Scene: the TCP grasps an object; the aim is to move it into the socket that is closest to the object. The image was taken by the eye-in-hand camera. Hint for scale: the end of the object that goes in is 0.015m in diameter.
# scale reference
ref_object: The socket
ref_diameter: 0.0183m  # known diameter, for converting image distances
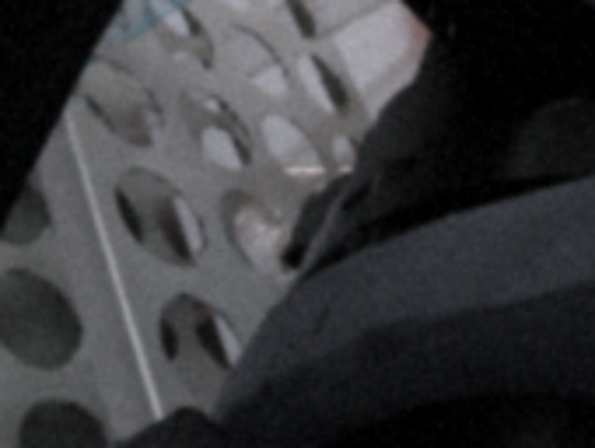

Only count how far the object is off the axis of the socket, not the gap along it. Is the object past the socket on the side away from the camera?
No
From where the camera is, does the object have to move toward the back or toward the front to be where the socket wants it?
back
